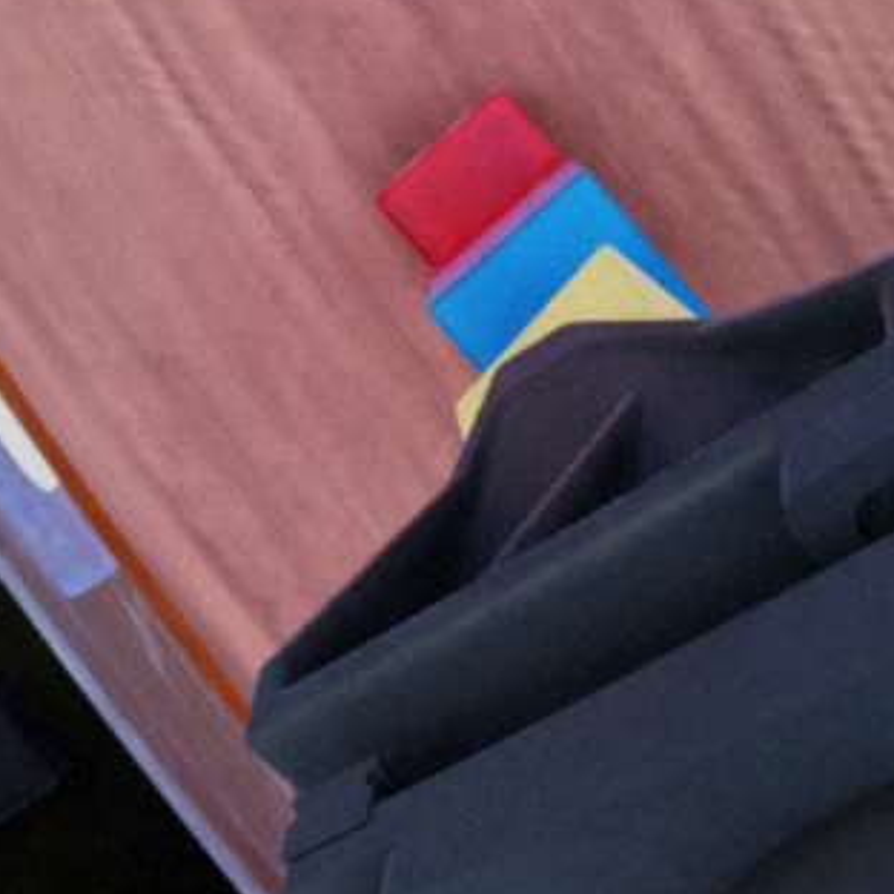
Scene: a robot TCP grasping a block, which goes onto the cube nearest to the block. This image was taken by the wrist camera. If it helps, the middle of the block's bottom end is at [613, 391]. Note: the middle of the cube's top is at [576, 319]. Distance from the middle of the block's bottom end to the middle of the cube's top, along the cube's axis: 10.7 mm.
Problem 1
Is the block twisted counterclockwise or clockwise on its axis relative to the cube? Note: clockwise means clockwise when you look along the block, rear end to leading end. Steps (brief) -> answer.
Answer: Across its leading end, its midline runs from [540, 471] to [688, 308]
Matched to the cube, that would run from [528, 461] to [699, 319]
So it's rolled about 9° counterclockwise
Answer: counterclockwise

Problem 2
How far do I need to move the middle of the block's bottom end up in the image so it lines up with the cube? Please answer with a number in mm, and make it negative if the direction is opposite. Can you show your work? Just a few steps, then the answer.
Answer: Leading end at [613, 391], cube at [576, 319]
Gap along the axis ≈ 10.7 mm
Pushed straight on, it lands at [606, 377]
Its miss has a component of 57.8 px down in the image
Scale that way ≈ 7.37 px/mm
Offset = 57.8 / 7.37 = 7.8 mm
Answer: 7.8

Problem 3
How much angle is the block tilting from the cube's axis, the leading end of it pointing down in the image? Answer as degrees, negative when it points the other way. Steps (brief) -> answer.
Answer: Leading end at [613, 391]
10 mm back along its center line: [631, 424]
If it were straight, that would be at [621, 405]
The difference has a component of 19.6 px down in the image
At about 7.97 px/mm, that's 19.6 / 7.97 = 2.5 mm
Its rear end leans asin(2.5 / 10) = 14° that way, so its leading end points up in the image
Answer: -14

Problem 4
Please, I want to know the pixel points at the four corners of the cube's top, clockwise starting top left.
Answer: [422, 309], [587, 165], [727, 330], [565, 470]

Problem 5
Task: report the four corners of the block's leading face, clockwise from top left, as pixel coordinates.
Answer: [602, 237], [770, 375], [624, 532], [451, 406]

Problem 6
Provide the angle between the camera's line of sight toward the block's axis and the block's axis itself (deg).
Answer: 28°

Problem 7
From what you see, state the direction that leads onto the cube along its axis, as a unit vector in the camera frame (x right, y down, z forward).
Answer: [-0.15, -0.14, 0.98]
